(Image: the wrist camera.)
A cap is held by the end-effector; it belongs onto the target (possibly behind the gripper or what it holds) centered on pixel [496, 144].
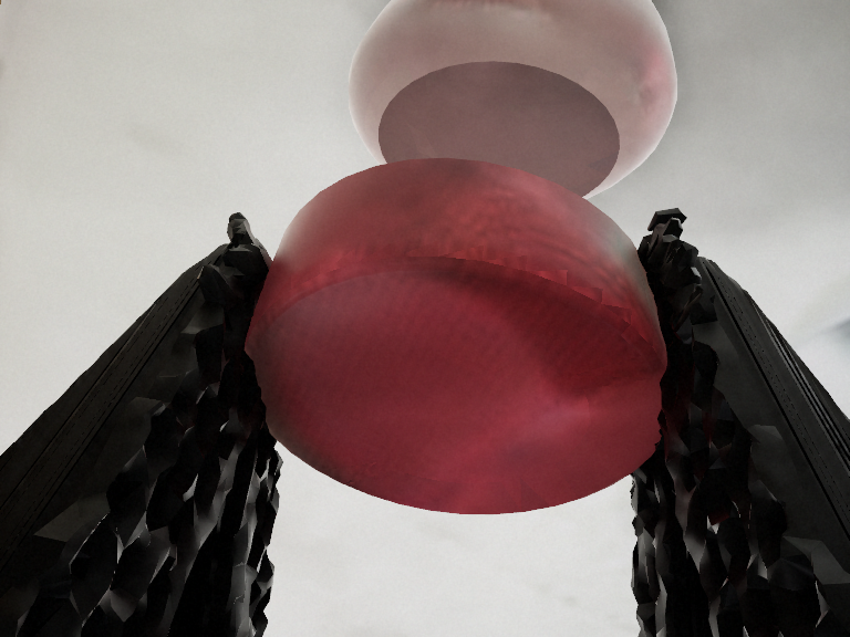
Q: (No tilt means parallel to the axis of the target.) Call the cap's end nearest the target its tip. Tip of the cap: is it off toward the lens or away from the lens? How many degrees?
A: Away from the lens, 2°
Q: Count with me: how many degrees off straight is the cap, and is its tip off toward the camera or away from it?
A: 2 degrees, away from the camera.
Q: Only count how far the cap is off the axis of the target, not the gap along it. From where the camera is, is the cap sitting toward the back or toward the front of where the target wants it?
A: back
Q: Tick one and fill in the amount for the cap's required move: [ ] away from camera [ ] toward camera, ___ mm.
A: Toward camera, 0.6 mm
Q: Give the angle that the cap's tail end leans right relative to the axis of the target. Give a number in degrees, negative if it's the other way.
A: 4
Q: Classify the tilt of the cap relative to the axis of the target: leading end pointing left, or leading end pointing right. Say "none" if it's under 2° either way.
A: left
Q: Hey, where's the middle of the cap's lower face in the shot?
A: (460, 298)
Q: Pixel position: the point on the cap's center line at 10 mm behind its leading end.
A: (452, 376)
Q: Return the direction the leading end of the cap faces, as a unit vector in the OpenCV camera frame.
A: [0.10, -0.66, 0.74]
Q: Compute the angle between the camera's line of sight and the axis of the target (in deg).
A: 31
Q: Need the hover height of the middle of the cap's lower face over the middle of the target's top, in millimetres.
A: 26.7
